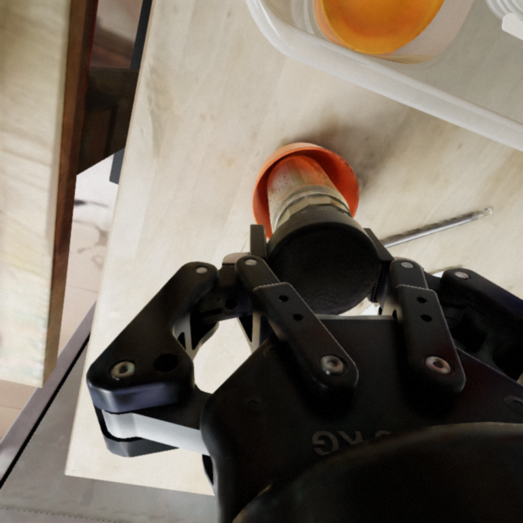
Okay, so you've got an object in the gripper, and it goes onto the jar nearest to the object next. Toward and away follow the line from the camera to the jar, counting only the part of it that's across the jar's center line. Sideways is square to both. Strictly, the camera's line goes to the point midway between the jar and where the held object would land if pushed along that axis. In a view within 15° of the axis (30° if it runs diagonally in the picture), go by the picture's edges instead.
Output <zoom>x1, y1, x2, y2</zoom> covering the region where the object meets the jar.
<zoom>210, 150, 410, 350</zoom>
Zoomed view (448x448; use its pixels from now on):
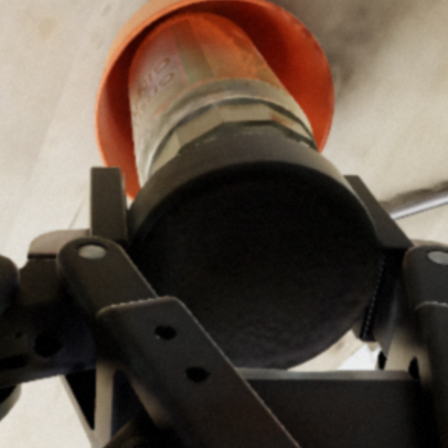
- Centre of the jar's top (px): (243, 202)
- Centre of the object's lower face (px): (238, 243)
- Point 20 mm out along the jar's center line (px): (261, 243)
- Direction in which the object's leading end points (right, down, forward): [-0.03, -0.50, 0.86]
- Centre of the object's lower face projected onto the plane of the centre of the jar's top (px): (216, 187)
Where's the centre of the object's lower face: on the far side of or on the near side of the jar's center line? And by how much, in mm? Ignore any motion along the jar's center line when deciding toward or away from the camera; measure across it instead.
Near side, 6.5 mm
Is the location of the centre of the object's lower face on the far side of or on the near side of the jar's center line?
Near side
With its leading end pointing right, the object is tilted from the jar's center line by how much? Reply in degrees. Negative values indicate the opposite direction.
+0.7
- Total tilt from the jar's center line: 0.7 deg
